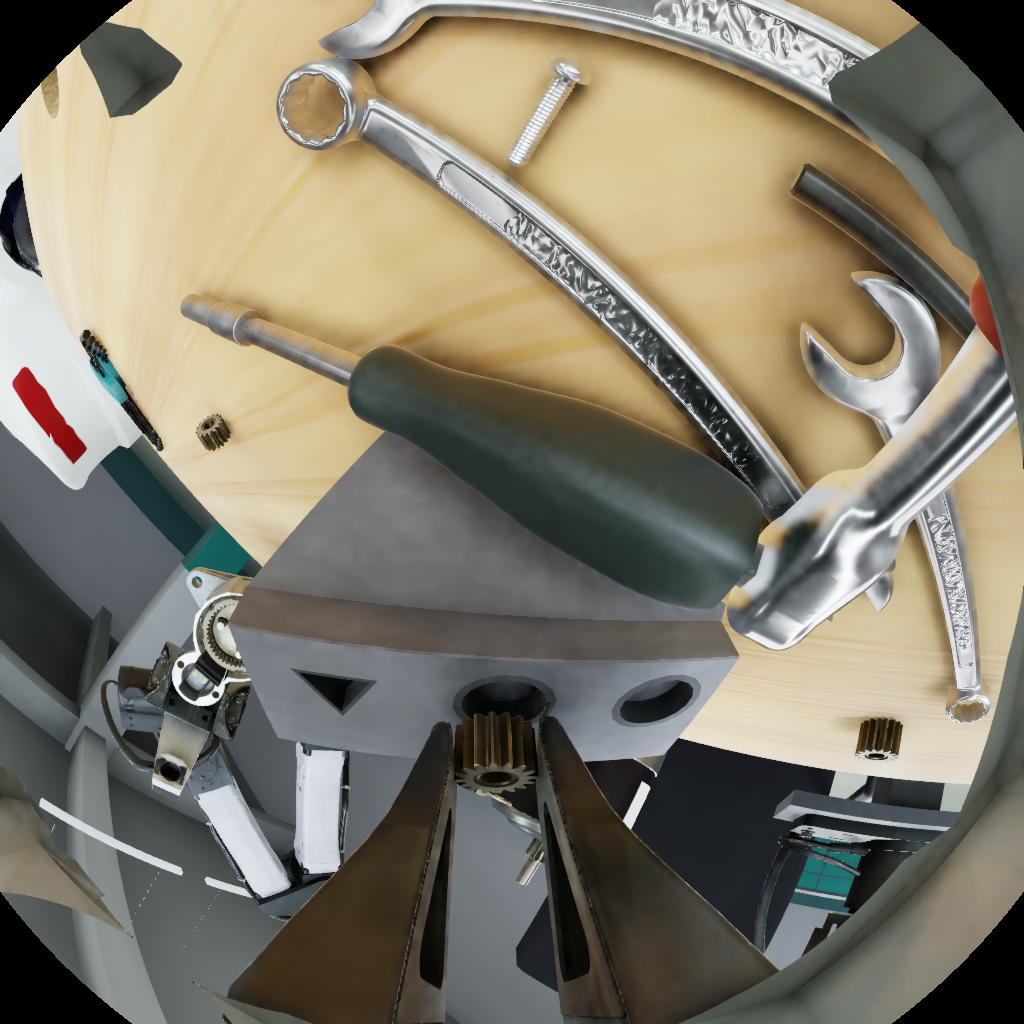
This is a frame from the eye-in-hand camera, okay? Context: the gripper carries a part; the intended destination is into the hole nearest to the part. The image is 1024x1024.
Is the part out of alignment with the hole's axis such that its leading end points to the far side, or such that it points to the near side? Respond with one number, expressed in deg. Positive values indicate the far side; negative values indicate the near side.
-0.7
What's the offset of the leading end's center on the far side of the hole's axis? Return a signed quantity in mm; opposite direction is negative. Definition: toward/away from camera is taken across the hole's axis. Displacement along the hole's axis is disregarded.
1.9
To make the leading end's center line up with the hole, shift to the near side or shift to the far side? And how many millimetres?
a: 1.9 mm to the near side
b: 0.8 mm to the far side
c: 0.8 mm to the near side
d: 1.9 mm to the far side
a
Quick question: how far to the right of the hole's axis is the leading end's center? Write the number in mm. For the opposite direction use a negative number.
-2.6
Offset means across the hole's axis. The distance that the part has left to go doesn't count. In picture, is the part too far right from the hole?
No
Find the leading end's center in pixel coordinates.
[494, 730]
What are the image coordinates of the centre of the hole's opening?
[504, 705]
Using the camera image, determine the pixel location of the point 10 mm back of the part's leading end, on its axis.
[495, 768]
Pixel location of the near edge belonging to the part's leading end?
[493, 710]
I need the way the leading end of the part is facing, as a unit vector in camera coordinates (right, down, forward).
[-0.05, -0.54, 0.84]
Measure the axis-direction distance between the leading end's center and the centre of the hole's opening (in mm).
5.9 mm
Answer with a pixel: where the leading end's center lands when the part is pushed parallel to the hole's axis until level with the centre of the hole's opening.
[493, 709]
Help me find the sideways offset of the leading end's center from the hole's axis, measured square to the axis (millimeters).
3.2 mm
